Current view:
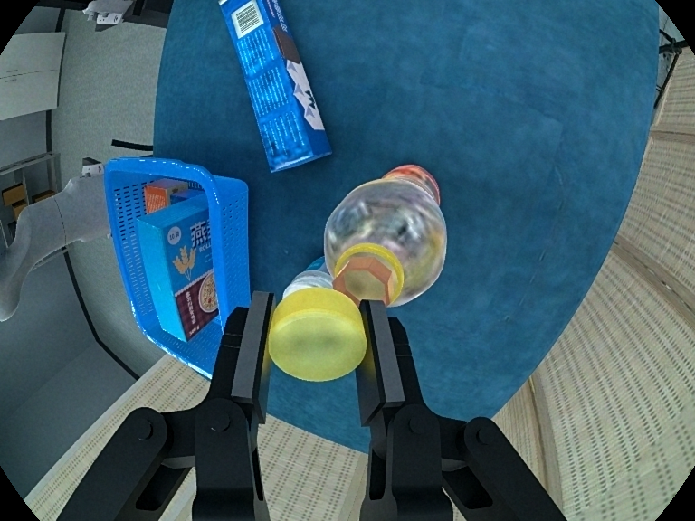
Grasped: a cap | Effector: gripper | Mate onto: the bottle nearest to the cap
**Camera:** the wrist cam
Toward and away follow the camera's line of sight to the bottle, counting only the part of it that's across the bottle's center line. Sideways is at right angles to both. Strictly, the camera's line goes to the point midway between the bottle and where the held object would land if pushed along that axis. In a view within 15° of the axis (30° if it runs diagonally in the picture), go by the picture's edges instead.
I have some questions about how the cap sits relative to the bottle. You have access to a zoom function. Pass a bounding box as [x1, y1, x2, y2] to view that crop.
[240, 220, 420, 400]
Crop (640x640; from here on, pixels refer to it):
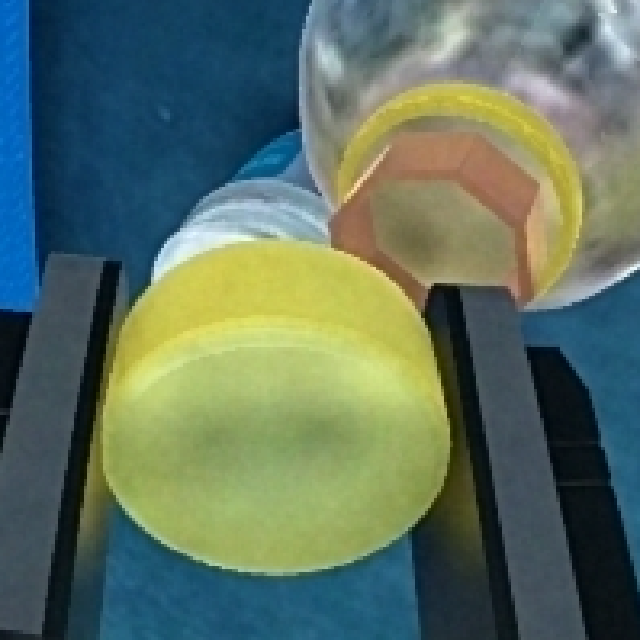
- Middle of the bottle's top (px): [429, 261]
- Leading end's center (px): [275, 366]
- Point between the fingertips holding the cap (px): [271, 386]
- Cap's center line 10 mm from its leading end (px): [274, 440]
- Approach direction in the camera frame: [0.30, -0.41, 0.86]
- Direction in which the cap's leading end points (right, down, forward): [-0.09, -0.44, 0.89]
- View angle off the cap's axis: 38.8°
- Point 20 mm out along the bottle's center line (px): [373, 369]
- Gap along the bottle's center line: 23.4 mm
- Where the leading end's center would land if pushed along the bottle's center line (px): [355, 244]
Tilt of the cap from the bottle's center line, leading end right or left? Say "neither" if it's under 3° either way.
Left
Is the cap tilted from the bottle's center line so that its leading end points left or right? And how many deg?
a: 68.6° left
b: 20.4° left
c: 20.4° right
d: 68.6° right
b
